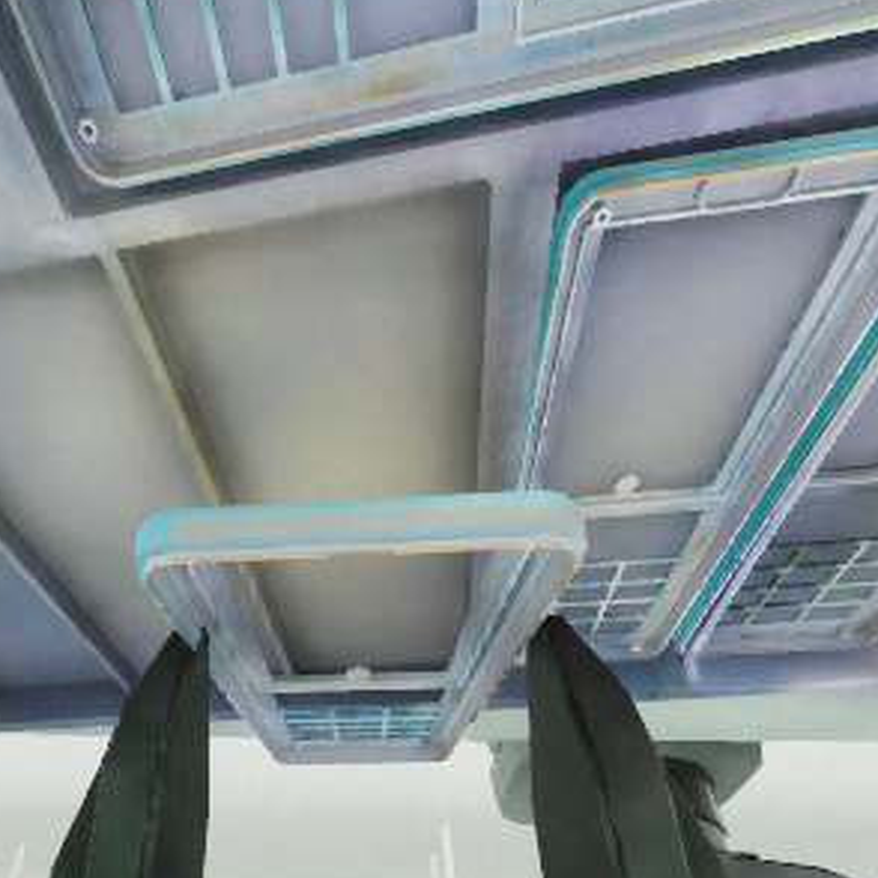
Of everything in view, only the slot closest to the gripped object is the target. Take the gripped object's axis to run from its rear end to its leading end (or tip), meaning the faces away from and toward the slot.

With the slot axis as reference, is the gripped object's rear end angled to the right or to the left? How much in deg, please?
1° right
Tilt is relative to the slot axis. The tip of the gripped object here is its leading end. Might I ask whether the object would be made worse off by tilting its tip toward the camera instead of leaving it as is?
Yes
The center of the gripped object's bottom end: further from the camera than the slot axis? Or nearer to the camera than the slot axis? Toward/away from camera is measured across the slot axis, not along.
further
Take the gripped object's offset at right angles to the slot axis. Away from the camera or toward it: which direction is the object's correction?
Toward the camera.
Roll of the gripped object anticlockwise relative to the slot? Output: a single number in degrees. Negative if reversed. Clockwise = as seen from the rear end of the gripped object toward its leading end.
-6
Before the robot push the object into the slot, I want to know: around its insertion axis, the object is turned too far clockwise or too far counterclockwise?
Too far clockwise
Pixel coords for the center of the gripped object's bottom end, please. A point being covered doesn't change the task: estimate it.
[358, 673]
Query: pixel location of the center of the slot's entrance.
[353, 540]
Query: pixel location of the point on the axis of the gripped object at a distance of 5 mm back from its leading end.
[358, 695]
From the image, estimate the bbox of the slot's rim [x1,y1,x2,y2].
[112, 163, 496, 689]
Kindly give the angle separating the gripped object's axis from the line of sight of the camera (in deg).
71
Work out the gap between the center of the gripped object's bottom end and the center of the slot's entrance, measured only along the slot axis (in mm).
38.2
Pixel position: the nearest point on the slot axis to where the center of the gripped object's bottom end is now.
[354, 666]
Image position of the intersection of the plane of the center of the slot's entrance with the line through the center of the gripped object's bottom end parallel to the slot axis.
[357, 548]
